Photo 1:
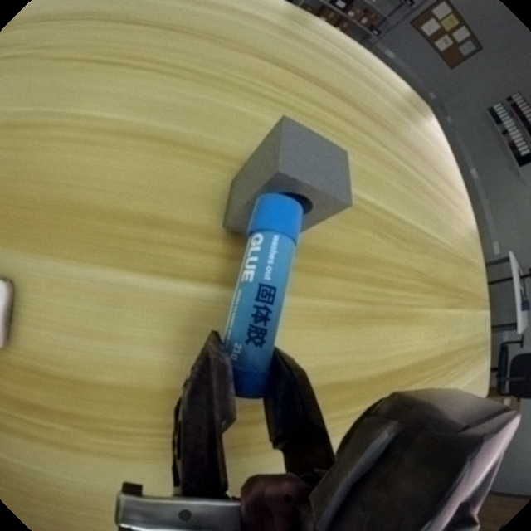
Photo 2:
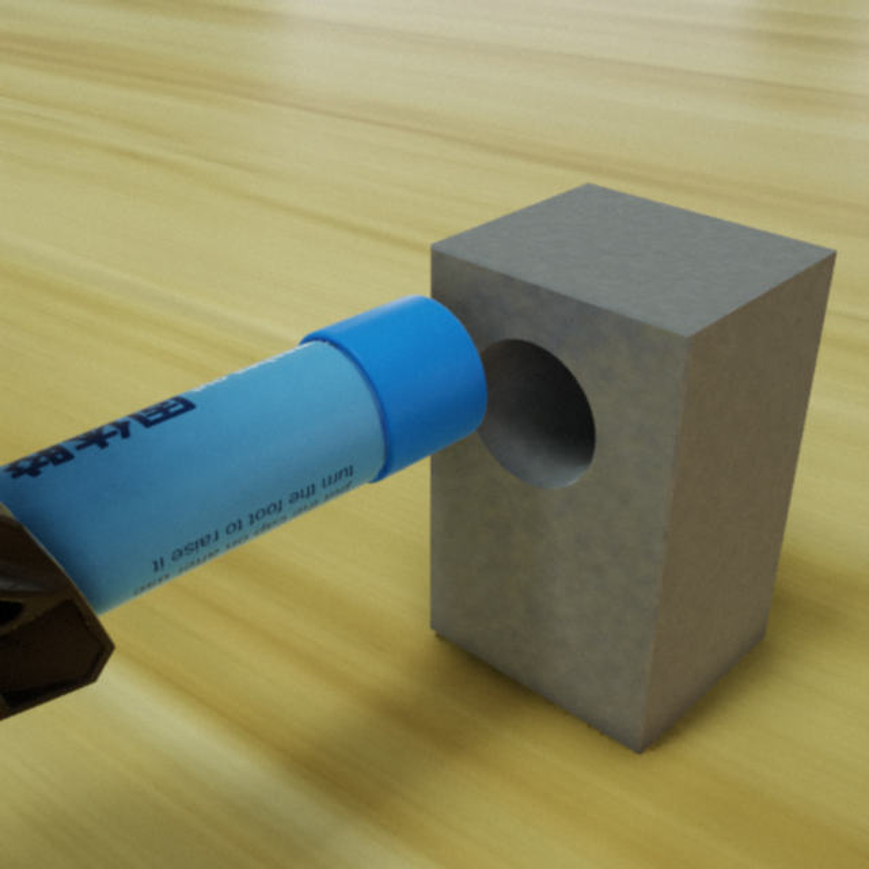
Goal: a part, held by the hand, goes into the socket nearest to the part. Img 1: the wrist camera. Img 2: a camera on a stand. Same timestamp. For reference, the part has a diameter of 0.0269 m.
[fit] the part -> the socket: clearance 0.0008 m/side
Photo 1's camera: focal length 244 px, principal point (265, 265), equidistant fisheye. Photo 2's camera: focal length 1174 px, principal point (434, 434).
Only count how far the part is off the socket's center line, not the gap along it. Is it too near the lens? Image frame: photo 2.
No
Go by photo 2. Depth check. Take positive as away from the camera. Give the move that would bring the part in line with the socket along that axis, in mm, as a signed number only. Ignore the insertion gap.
-3.7
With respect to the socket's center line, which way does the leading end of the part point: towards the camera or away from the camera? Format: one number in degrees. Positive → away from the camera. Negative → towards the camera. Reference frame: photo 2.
-6
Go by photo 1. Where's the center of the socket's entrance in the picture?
(290, 205)
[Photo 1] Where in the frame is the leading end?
(279, 207)
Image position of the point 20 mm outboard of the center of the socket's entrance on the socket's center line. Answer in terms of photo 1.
(288, 234)
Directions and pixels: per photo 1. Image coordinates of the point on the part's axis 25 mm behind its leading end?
(270, 248)
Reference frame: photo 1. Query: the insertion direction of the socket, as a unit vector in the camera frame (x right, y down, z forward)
[0.10, -0.95, 0.29]
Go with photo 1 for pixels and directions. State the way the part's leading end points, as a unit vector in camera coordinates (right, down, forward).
[0.22, -0.93, 0.29]
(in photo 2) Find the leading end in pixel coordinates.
(435, 366)
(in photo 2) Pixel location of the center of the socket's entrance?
(528, 415)
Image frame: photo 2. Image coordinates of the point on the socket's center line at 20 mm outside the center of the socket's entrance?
(452, 458)
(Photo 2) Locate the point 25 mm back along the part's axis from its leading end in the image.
(318, 419)
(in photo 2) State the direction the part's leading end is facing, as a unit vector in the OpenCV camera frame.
[0.75, -0.37, 0.54]
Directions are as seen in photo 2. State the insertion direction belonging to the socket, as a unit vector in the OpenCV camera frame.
[0.68, -0.37, 0.63]
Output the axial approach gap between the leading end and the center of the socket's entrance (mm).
10.6
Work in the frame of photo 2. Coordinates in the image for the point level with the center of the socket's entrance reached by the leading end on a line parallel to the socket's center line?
(476, 346)
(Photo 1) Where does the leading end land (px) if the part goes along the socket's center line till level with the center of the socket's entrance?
(281, 191)
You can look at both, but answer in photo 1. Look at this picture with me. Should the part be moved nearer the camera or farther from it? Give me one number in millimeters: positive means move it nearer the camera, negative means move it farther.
-14.2 mm
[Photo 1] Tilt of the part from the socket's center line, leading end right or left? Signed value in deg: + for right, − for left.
7
